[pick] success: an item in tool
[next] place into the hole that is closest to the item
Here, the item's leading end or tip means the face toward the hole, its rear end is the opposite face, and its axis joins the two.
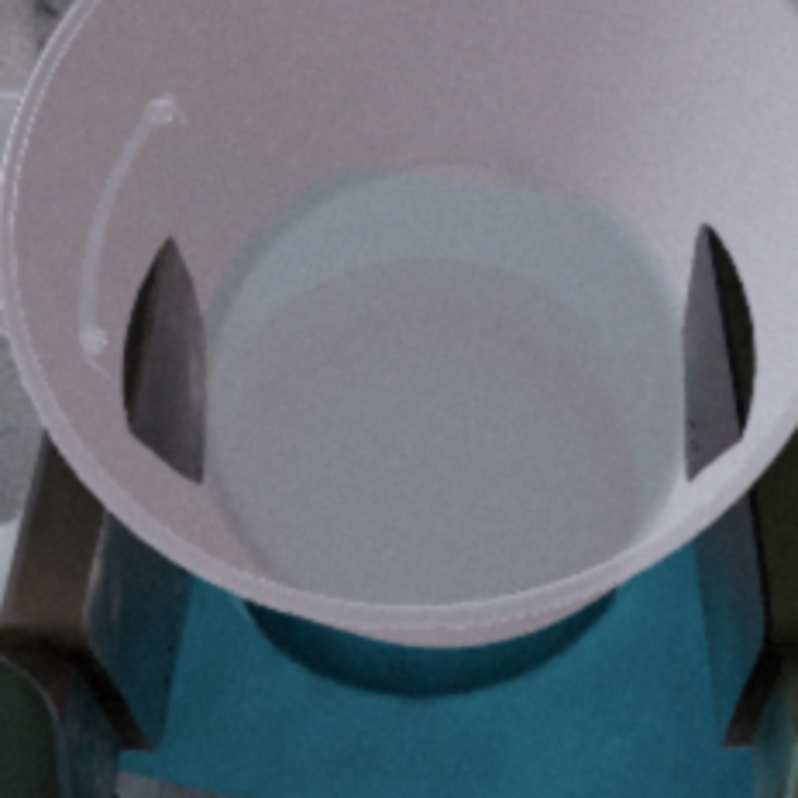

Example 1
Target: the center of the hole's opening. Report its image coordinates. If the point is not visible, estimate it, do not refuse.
(424, 468)
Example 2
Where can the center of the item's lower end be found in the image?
(445, 389)
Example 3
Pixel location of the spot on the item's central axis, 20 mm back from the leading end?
(437, 326)
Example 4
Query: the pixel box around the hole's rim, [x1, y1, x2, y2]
[193, 257, 654, 696]
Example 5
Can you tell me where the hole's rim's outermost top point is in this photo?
(422, 256)
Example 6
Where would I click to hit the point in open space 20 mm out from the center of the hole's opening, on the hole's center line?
(417, 413)
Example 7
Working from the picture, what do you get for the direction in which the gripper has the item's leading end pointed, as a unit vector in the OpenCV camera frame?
[0.06, 0.42, 0.90]
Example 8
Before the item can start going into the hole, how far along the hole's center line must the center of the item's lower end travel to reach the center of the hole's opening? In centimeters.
Can't tell exactly from nearly end-on: about 1.80 to 3.40 cm. A look from the side would settle it.
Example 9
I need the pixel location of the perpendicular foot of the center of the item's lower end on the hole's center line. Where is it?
(413, 384)
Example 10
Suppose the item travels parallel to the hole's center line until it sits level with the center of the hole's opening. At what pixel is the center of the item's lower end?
(450, 473)
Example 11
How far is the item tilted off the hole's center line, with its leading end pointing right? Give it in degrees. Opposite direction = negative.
1
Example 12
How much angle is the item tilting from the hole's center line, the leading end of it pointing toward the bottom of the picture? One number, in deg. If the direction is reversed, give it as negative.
-5
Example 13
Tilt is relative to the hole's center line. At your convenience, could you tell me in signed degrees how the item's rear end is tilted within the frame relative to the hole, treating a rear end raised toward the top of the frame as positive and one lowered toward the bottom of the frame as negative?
-5°
